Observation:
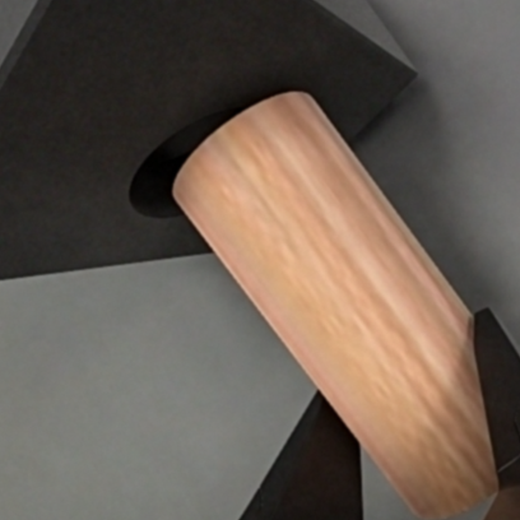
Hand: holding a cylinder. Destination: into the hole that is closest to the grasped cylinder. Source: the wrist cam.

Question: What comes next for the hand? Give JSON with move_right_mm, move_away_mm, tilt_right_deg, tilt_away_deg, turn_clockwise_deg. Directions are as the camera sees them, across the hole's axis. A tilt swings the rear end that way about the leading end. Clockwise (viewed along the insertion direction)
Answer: {"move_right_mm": -10.3, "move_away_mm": 5.3, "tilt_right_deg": -3, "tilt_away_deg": -6, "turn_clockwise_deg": 0}
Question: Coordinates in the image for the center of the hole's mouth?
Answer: (209, 167)
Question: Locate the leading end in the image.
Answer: (245, 151)
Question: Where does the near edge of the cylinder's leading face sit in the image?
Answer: (229, 119)
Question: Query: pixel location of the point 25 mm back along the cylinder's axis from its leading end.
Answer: (304, 229)
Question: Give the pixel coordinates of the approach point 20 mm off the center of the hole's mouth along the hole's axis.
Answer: (250, 227)
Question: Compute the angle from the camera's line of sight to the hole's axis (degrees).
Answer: 64
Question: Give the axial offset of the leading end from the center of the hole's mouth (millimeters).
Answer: 4
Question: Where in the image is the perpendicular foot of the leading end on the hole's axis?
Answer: (217, 179)
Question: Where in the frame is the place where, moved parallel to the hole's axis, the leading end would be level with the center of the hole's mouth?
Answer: (236, 137)
